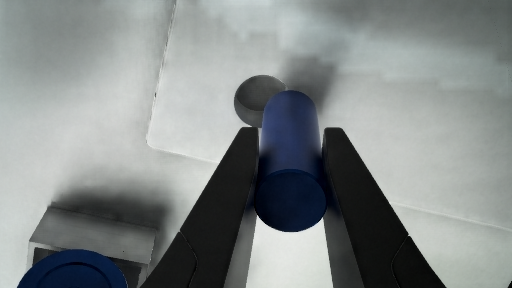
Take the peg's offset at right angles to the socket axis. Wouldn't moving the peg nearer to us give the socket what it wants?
Yes
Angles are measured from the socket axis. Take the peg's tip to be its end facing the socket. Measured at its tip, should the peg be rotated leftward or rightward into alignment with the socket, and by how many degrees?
Leftward, 6°
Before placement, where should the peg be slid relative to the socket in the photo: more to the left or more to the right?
It should be slid more to the left.
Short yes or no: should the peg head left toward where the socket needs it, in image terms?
Yes
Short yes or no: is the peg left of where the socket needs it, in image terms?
No
